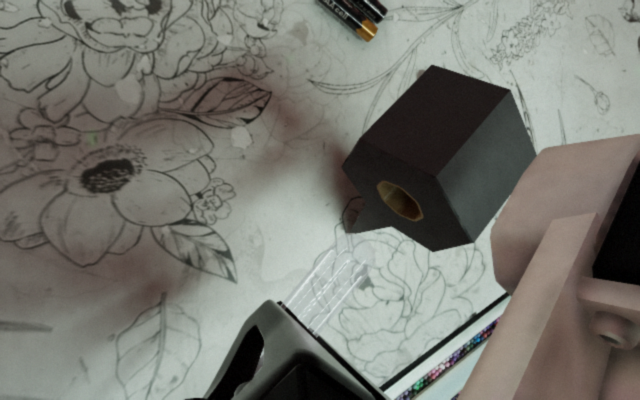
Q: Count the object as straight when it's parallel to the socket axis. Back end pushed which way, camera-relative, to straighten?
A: Toward the camera.

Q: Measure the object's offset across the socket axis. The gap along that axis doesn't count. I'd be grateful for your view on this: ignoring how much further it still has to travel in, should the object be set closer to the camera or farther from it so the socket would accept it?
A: closer

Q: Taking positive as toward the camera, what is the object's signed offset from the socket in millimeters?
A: -6 mm
